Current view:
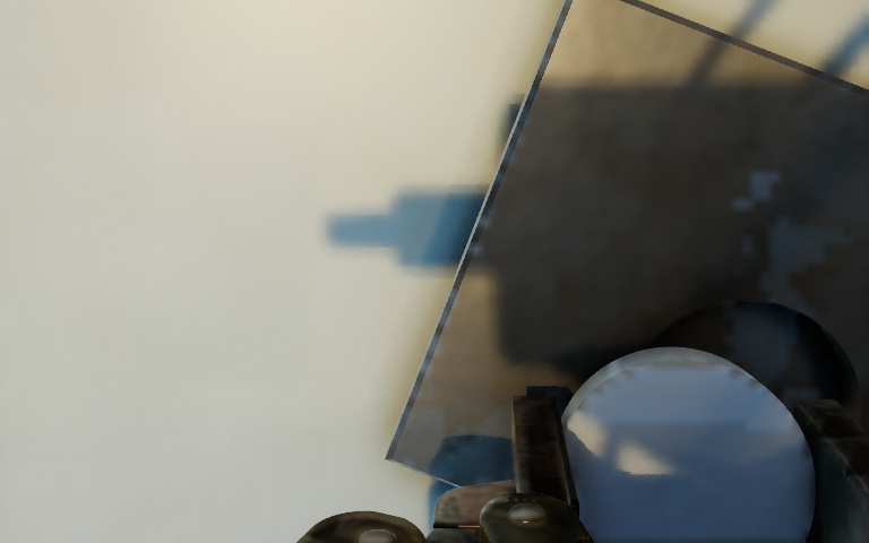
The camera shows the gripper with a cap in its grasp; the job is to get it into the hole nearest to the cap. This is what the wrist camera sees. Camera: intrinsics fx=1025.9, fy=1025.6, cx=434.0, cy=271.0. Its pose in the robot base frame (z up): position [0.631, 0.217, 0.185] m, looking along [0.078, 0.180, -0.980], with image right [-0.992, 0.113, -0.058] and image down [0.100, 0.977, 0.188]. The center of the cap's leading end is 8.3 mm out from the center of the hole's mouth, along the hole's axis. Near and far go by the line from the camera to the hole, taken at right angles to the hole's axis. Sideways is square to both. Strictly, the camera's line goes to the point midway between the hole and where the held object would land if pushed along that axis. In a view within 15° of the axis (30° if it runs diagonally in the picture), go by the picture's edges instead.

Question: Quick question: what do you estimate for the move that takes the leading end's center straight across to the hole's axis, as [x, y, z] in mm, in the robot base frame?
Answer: [-13.5, -4.5, 0.0]
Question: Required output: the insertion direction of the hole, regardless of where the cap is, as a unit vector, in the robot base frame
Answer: [0.00, 0.00, -1.00]
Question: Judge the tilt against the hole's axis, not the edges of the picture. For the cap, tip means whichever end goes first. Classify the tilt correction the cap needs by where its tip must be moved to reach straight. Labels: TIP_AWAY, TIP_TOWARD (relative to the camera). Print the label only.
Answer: TIP_TOWARD
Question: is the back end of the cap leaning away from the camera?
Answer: no
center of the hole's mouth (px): x=740, y=415
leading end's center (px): x=671, y=464
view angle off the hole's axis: 22.7°
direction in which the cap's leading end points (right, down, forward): [0.13, -0.04, 0.99]
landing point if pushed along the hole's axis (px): x=663, y=447
